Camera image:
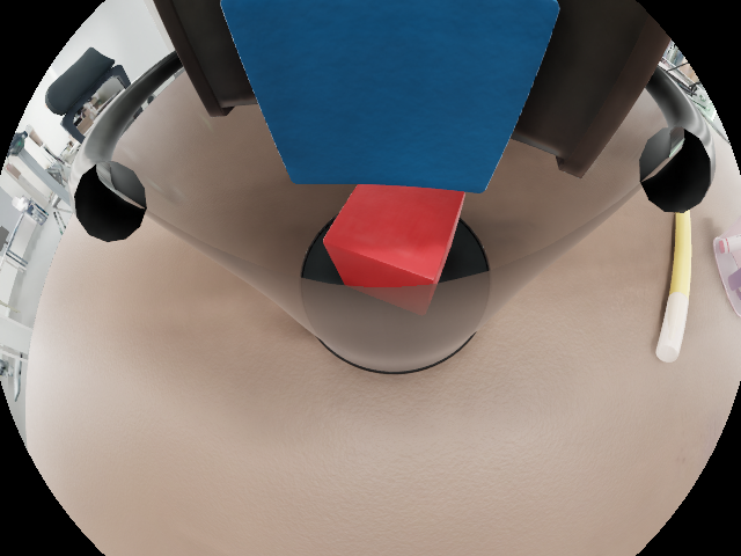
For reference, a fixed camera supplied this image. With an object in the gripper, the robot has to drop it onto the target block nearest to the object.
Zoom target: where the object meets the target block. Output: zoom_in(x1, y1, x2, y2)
zoom_in(160, 0, 600, 440)
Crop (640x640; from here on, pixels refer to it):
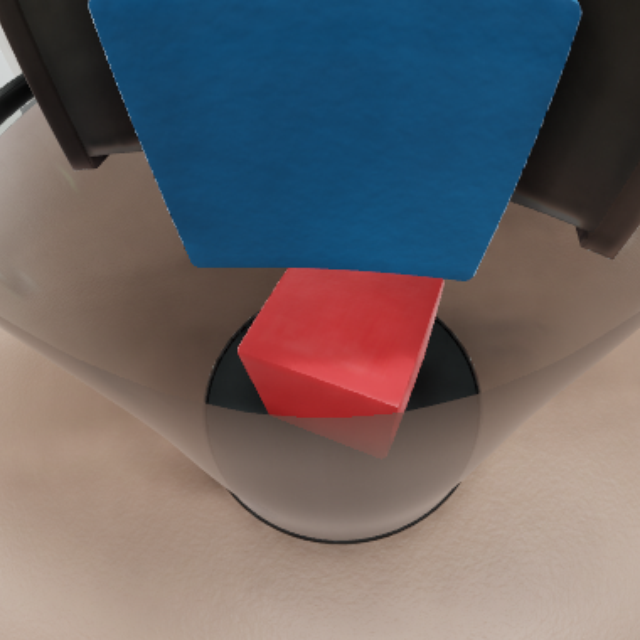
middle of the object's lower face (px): (336, 185)
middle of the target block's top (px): (346, 308)
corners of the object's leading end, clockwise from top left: (242, 131), (437, 138), (472, 287), (190, 273)
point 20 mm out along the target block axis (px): (342, 235)
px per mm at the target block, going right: 4.8
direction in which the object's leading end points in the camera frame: [0.04, 0.34, 0.94]
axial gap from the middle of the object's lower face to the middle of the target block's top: 30.6 mm
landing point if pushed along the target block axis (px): (344, 310)
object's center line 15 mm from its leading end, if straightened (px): (328, 92)
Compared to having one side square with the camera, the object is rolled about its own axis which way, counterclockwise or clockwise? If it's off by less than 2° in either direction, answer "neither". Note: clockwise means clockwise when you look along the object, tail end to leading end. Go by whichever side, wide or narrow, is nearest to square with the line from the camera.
neither
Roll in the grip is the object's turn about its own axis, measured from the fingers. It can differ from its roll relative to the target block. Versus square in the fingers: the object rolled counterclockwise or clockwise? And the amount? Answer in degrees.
11° counterclockwise
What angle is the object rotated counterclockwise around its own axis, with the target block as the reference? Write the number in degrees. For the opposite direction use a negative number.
20
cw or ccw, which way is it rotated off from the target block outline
ccw
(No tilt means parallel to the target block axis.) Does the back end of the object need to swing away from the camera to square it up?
Yes
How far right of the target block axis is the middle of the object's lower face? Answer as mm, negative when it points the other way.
-0.4
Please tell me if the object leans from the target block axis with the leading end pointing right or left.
left
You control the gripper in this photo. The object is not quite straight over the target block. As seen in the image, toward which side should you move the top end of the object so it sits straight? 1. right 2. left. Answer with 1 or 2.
2
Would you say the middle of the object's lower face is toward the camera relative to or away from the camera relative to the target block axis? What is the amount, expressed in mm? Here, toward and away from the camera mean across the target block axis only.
0.6 mm toward
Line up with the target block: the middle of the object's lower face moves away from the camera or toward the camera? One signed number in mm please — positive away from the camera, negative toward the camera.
0.6
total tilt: 6°
